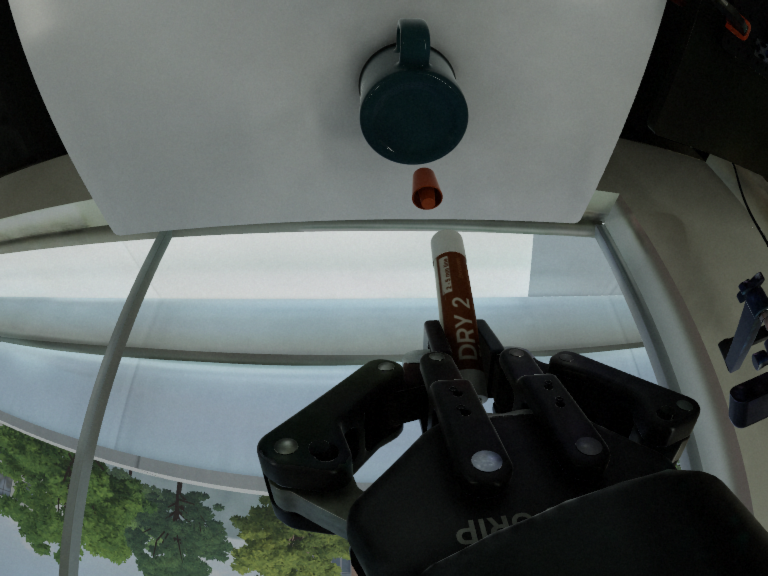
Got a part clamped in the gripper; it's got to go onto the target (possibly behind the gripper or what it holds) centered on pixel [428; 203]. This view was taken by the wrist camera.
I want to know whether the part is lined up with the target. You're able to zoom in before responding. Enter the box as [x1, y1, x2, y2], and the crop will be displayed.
[380, 180, 490, 290]
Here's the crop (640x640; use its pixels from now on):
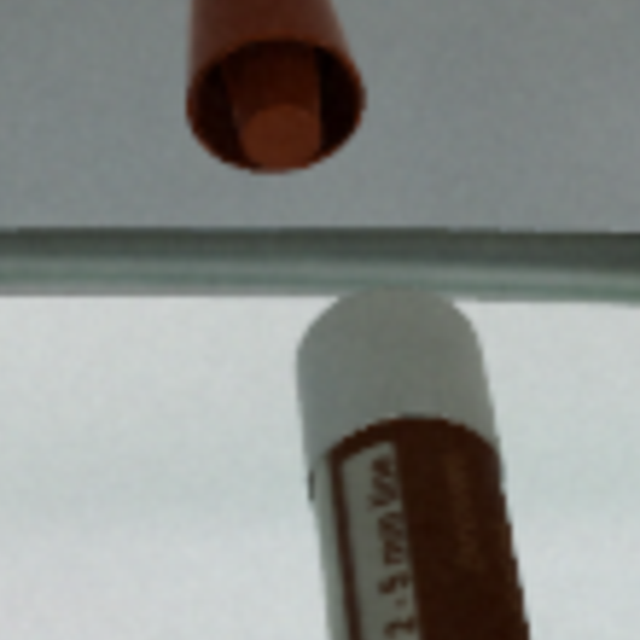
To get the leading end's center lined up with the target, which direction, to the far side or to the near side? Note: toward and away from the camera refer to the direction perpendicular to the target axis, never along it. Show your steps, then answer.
Leading end at (386, 350), target at (281, 139)
Gap along the axis ≈ 28.5 mm
Pushed straight on, it lands at (348, 156)
Its miss has a component of 28.1 px to the far side
Scale that way ≈ 7.4 px/mm
Offset = 28.1 / 7.4 = 3.8 mm
Final answer: near side
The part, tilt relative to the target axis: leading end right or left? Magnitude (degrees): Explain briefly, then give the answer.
Leading end at (386, 350)
30 mm back along its center line: (425, 600)
If it were straight, that would be at (431, 602)
The difference has a component of 5.1 px left
At about 11.77 px/mm, that's 5.1 / 11.77 = 0.4 mm
Its rear end leans asin(0.4 / 30) = 1° that way, so its leading end points right
Final answer: right, 1 deg
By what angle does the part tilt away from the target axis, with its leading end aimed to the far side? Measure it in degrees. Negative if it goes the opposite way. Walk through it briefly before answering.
If it were straight, the part would be seen about 46° from end-on
It's seen about 45° from end-on
Its rear end leans 46 - 45 = 1° to the near side, so its leading end points to the far side
Final answer: 1
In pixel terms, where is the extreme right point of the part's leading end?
(479, 336)
